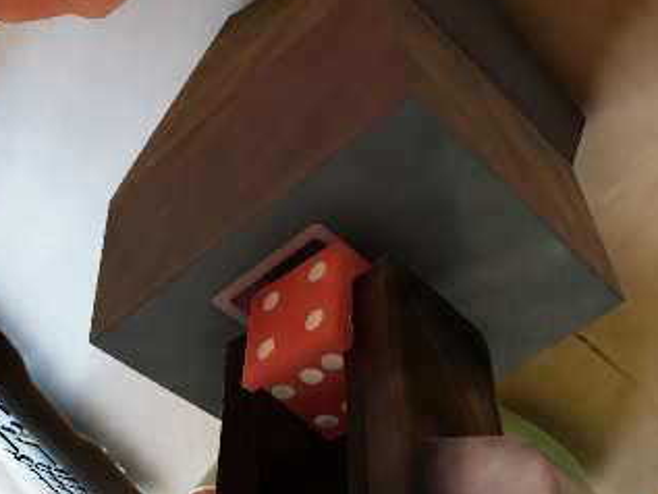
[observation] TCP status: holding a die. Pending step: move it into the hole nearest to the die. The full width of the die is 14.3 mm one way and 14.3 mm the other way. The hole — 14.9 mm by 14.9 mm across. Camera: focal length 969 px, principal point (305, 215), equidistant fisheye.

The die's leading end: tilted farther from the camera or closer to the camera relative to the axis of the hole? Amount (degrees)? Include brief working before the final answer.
If it were straight, the die would be seen about 46° from end-on
It's seen about 46° from end-on
Its back end leans 46 - 46 = 0°
Answer: 0°

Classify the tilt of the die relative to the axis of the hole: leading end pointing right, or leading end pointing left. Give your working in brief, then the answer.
Leading end at (334, 298)
10 mm back along its center line: (331, 362)
If it were straight, that would be at (340, 362)
The difference has a component of 9.0 px left
At about 8.89 px/mm, that's 9.0 / 8.89 = 1.0 mm
Its back end leans asin(1.0 / 10) = 6° that way, so its leading end points right
Answer: right
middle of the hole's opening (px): (313, 299)
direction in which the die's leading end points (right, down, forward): [0.05, -0.66, 0.75]
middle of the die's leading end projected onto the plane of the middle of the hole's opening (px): (332, 283)
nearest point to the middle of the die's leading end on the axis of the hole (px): (314, 315)
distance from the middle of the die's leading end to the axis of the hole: 3.6 mm
